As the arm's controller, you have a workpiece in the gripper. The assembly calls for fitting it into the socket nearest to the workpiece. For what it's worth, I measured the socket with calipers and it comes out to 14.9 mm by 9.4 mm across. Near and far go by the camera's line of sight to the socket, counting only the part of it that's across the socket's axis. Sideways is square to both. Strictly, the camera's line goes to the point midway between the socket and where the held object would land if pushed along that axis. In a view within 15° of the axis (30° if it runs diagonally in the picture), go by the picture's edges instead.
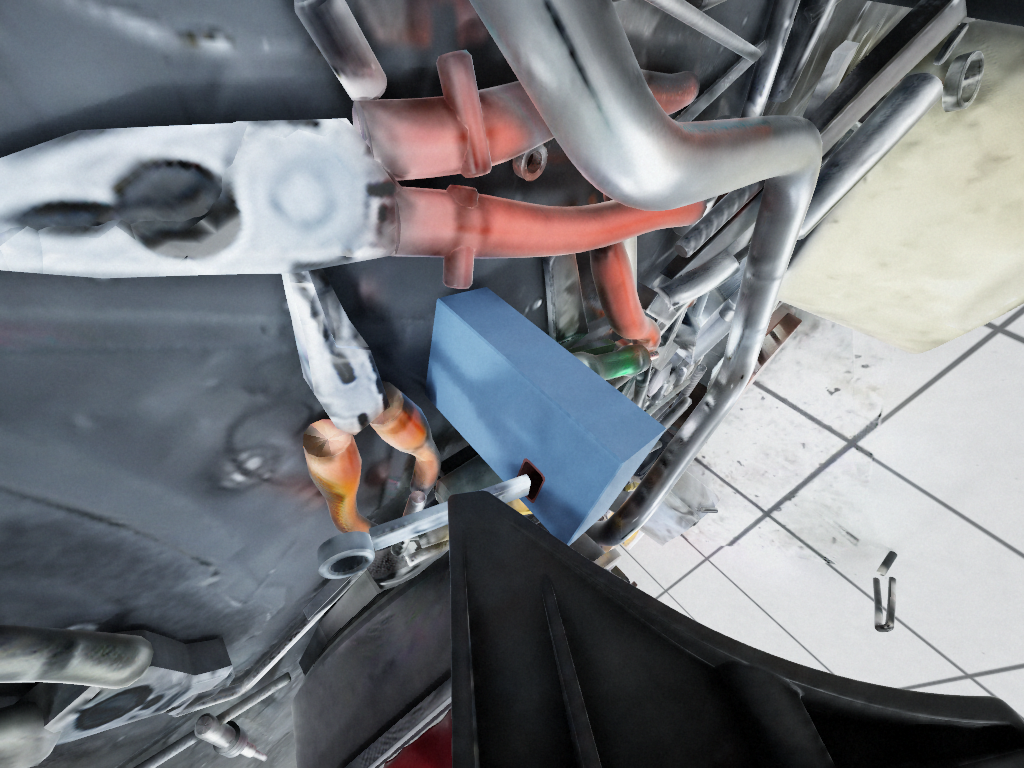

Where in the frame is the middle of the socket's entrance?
(529, 481)
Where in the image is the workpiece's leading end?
(527, 484)
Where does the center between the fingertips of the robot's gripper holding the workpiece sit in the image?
(470, 501)
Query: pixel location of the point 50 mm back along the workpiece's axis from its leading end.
(374, 539)
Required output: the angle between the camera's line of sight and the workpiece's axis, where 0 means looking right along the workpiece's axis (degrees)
73°
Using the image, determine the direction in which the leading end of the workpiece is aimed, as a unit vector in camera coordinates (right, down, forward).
[0.91, -0.24, 0.33]
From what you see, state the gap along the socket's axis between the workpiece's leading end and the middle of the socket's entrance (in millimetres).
6.7 mm
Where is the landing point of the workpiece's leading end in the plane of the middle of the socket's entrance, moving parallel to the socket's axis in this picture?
(540, 475)
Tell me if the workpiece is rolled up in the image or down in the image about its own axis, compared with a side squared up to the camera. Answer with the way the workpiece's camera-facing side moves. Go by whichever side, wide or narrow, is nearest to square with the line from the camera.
Up
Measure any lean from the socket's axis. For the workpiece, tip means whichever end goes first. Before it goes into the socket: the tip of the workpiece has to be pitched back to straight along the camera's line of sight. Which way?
Away from the lens
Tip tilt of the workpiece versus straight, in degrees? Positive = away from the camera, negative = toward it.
-16°
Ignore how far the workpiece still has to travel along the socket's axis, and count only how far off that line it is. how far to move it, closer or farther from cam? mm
farther, 7.9 mm
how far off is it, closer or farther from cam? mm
closer, 7.9 mm
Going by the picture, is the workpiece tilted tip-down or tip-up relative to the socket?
tip-down
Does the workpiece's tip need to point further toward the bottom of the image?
No
